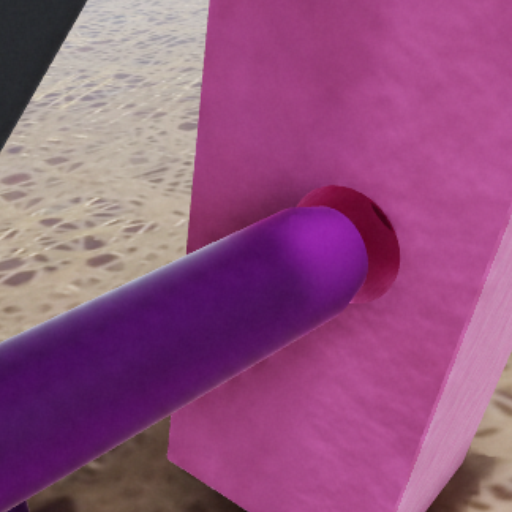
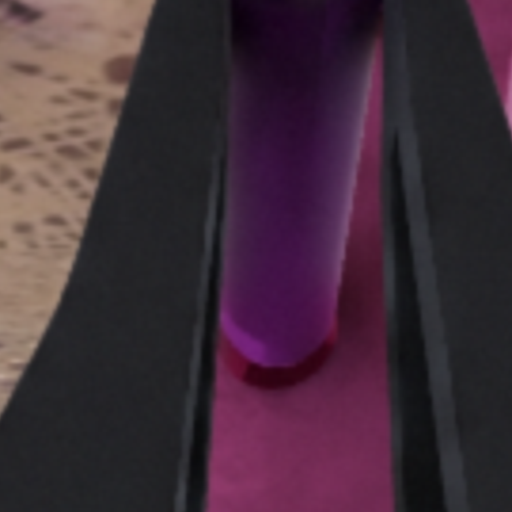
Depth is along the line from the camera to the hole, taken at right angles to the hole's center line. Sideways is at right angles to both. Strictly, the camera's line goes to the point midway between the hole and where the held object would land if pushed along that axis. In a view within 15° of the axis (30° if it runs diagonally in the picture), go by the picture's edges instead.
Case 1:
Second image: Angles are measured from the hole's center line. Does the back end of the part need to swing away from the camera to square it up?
Yes
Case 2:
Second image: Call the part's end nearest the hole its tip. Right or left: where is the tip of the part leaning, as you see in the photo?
left
